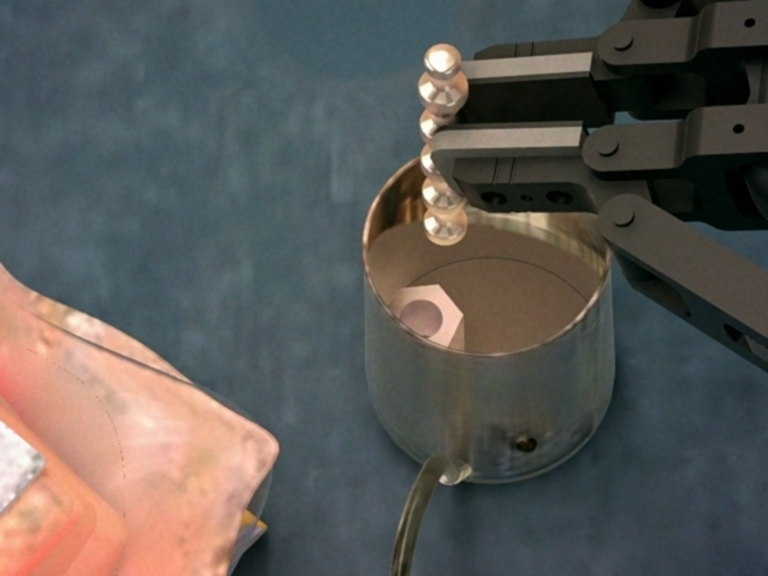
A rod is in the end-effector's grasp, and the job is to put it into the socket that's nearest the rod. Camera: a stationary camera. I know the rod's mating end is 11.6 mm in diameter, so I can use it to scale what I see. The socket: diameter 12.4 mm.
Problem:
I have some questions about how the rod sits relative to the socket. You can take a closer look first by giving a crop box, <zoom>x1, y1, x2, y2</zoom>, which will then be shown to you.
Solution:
<zoom>320, 130, 580, 390</zoom>
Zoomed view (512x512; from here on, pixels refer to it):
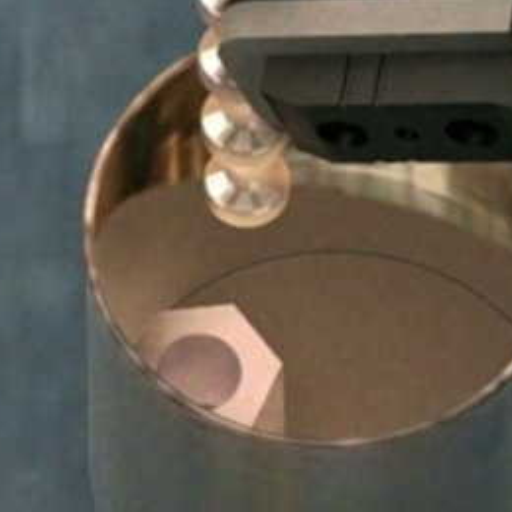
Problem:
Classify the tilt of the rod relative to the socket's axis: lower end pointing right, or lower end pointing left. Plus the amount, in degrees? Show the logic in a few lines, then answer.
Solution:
Lower end at (247, 192)
20 mm back along its center line: (245, 117)
If it were straight, that would be at (244, 117)
The difference has a component of 0.8 px right
At about 7.76 px/mm, that's 0.8 / 7.76 = 0.1 mm
Its top leans asin(0.1 / 20) = 0° that way
Final answer: 0°
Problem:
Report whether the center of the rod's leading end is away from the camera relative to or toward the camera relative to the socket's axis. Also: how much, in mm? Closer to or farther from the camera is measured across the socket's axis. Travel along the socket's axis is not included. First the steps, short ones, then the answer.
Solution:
Lower end at (247, 192), socket at (198, 372)
Gap along the axis ≈ 44.3 mm
Pushed straight in, it lands at (251, 339)
Its miss has a component of 30.5 px away from the camera
Scale that way ≈ 6.2 px/mm
Offset = 30.5 / 6.2 = 4.9 mm
Final answer: Away, 4.9 mm
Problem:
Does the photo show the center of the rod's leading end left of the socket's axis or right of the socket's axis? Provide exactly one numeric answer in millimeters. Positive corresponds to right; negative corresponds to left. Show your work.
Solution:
Lower end at (247, 192), socket at (198, 372)
Gap along the axis ≈ 44.3 mm
Pushed straight in, it lands at (251, 339)
Its miss has a component of 54.2 px right
Scale that way ≈ 6.91 px/mm
Offset = 54.2 / 6.91 = 7.8 mm
Final answer: +7.8
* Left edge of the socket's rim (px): (155, 374)
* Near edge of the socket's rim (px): (200, 411)
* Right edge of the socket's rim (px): (242, 370)
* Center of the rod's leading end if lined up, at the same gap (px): (189, 227)
